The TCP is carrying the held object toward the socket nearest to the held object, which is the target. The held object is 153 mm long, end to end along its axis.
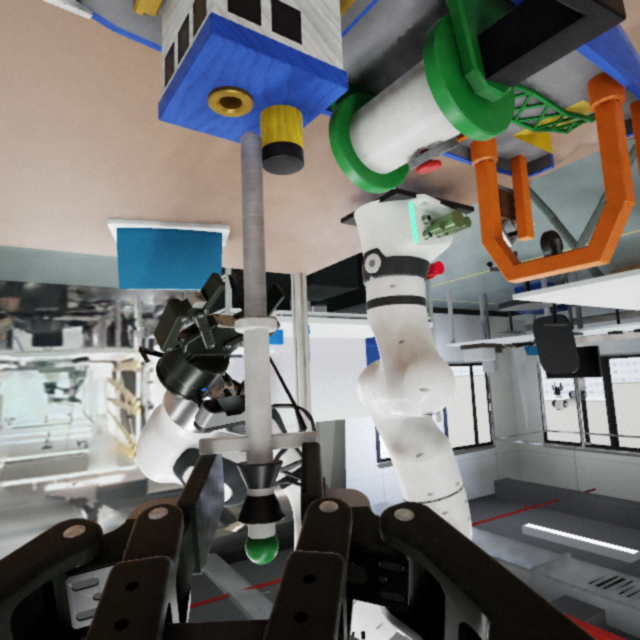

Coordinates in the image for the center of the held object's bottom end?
[250, 134]

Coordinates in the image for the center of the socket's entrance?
[230, 104]

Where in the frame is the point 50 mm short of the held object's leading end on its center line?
[254, 260]

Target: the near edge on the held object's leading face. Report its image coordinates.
[250, 129]

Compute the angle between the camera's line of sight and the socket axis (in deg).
58°

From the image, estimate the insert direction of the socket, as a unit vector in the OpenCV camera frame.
[-0.04, -0.99, 0.13]

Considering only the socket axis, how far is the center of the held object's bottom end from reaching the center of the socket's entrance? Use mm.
10 mm

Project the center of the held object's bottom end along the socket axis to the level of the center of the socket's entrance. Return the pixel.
[250, 111]

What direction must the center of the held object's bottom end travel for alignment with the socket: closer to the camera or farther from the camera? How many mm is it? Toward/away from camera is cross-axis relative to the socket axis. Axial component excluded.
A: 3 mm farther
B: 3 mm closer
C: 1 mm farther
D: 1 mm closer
B

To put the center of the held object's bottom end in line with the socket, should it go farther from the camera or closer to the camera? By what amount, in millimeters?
Closer, 3 mm

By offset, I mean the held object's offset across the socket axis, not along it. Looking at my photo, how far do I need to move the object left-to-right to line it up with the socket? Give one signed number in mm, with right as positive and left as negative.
-7 mm

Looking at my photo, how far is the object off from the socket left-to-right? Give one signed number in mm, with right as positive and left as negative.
+7 mm

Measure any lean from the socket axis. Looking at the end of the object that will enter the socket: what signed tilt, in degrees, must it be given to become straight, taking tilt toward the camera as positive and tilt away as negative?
2°

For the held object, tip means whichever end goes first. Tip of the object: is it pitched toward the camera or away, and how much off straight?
Away, 2°
